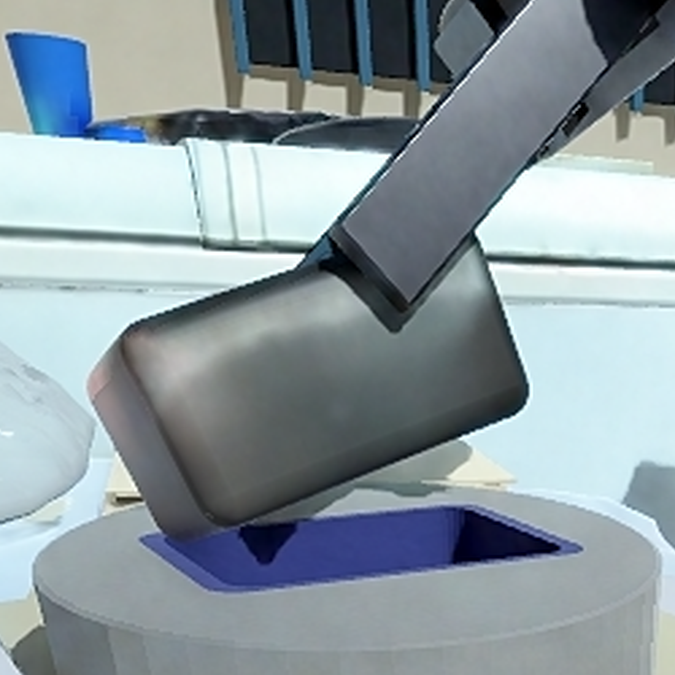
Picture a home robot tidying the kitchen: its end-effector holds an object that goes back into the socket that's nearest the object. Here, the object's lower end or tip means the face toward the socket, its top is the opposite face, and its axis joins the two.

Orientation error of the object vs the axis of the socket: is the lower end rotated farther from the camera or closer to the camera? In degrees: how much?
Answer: Closer, 10.0 degrees

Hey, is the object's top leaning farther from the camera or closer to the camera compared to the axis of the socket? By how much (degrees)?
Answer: Farther, 10.0 degrees

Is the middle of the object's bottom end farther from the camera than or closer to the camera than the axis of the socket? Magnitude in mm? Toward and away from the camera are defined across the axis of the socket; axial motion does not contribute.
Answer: Can't tell exactly from this view: somewhere between 6.0 mm closer and 5.0 mm farther. A closer look or another angle would help.

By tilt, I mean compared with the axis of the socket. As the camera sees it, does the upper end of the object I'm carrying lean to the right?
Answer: No

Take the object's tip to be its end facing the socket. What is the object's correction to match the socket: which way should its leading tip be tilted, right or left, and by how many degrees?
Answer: Left, 20.3 degrees
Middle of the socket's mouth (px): (366, 543)
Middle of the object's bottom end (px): (352, 479)
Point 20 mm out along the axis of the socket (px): (359, 457)
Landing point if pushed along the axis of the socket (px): (357, 546)
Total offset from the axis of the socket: 3.7 mm
